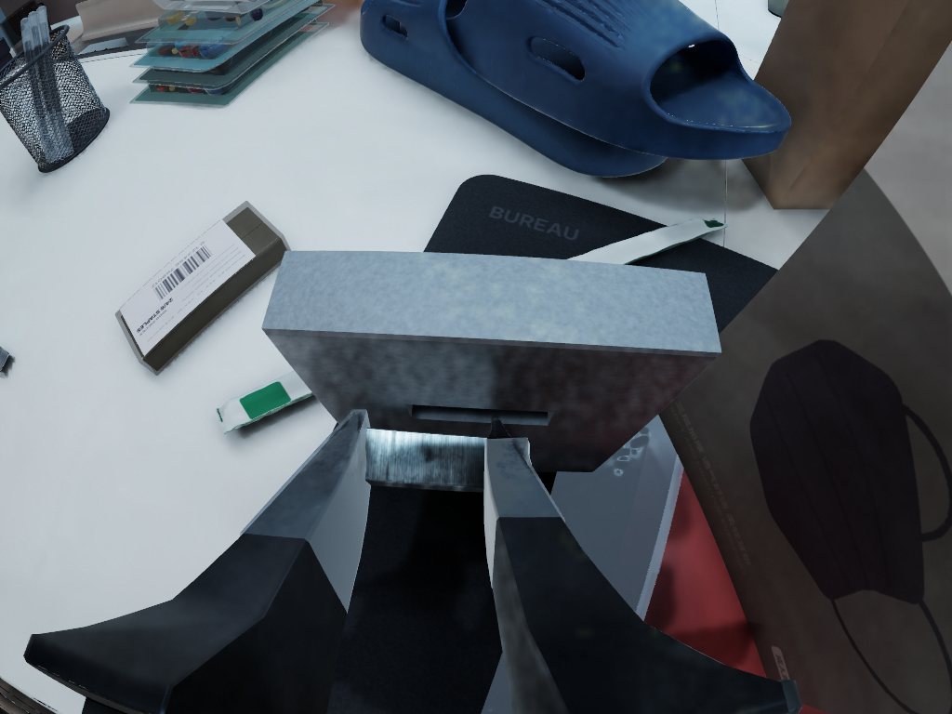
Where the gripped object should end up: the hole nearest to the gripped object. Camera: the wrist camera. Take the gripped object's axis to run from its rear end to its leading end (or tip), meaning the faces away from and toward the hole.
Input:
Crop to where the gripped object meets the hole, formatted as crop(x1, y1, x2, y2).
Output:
crop(200, 220, 620, 640)
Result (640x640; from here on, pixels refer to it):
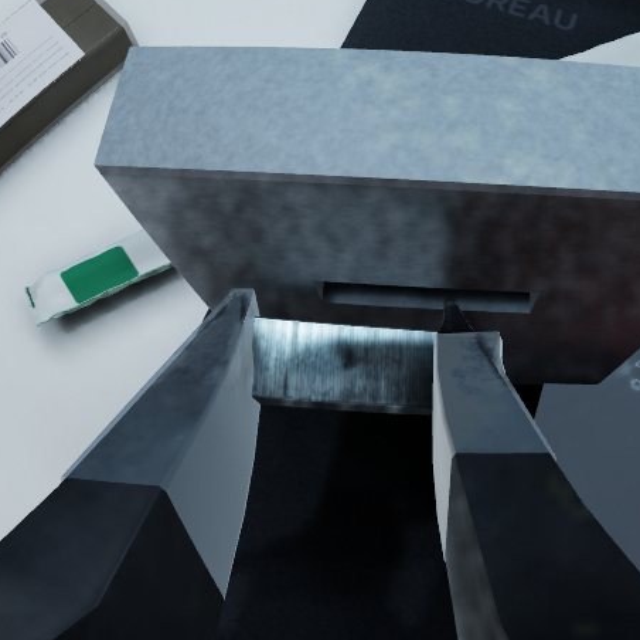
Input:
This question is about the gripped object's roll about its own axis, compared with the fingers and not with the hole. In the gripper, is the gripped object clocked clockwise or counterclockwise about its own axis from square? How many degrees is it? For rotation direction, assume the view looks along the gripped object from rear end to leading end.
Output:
9 degrees clockwise
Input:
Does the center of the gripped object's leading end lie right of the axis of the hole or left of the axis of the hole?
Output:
left
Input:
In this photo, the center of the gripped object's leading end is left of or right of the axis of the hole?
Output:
left
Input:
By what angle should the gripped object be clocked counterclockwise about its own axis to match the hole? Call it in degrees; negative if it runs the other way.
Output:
9
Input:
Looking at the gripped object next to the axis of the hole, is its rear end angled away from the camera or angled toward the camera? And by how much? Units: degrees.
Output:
1 degree toward
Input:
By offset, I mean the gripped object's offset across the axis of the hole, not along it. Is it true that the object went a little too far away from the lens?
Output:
Yes
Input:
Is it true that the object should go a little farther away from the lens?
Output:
No
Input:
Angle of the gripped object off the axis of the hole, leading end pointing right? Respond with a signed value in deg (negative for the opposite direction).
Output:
-2
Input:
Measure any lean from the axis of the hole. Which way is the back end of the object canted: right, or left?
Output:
It's canted right.
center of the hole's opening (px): (426, 298)
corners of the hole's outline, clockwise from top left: (313, 280), (540, 292), (529, 313), (321, 302)
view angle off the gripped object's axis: 73 degrees
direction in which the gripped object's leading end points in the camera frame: [0.01, -0.89, 0.45]
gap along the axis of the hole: 5.0 mm
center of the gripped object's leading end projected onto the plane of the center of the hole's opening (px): (343, 298)
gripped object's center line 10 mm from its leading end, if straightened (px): (334, 390)
